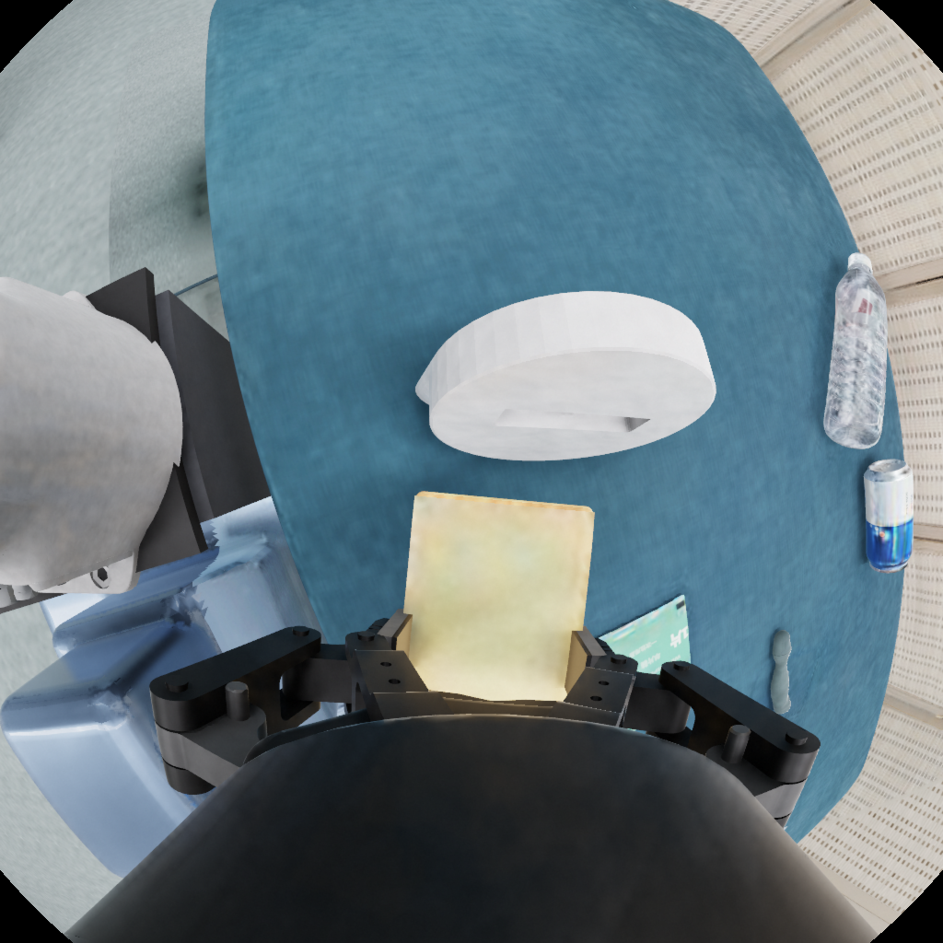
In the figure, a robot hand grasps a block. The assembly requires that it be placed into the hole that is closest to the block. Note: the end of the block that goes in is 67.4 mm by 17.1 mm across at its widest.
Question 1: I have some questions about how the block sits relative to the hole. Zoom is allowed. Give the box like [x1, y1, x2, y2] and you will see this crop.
[240, 240, 790, 790]
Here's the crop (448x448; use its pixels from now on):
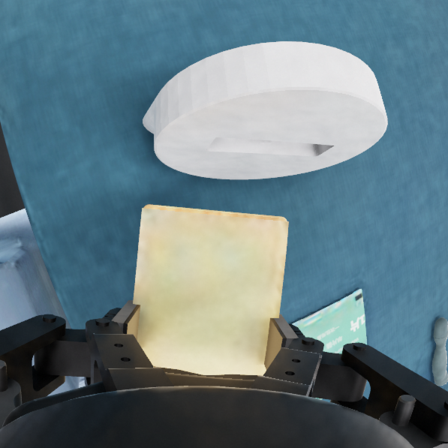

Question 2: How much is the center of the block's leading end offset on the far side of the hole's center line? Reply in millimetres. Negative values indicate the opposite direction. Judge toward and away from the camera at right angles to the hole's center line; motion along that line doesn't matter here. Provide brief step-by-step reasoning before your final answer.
Leading end at [216, 210], hole at [272, 147]
Gap along the axis ≈ 32.6 mm
Pushed straight in, it lands at [211, 145]
Its miss has a component of 8.1 px closer to the camera
Scale that way ≈ 0.69 px/mm
Offset = 8.1 / 0.69 = 11.7 mm
Final answer: -11.7

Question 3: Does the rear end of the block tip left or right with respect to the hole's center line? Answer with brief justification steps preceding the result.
Leading end at [216, 210]
50 mm back along its center line: [205, 313]
If it were straight, that would be at [222, 316]
The difference has a component of 18.2 px left
At about 2.12 px/mm, that's 18.2 / 2.12 = 8.6 mm
Its rear end leans asin(8.6 / 50) = 10° that way, so its leading end points right
Final answer: left

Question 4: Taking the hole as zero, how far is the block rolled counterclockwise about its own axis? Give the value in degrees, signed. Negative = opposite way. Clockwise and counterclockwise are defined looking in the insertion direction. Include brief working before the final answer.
Across its leading end, its midline runs from [147, 203] to [284, 216]
Matched to the hole, that would run from [146, 201] to [277, 217]
So it's rolled about 16° counterclockwise
Final answer: 16

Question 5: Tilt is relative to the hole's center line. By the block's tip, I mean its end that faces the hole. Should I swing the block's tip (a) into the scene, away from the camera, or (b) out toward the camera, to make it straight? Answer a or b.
a

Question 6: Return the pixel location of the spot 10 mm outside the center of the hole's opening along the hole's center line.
[274, 165]

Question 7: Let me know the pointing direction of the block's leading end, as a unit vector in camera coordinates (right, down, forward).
[0.10, -0.99, 0.12]

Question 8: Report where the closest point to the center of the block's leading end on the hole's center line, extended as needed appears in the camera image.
[279, 208]

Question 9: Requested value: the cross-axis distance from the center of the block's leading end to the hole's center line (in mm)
33.3
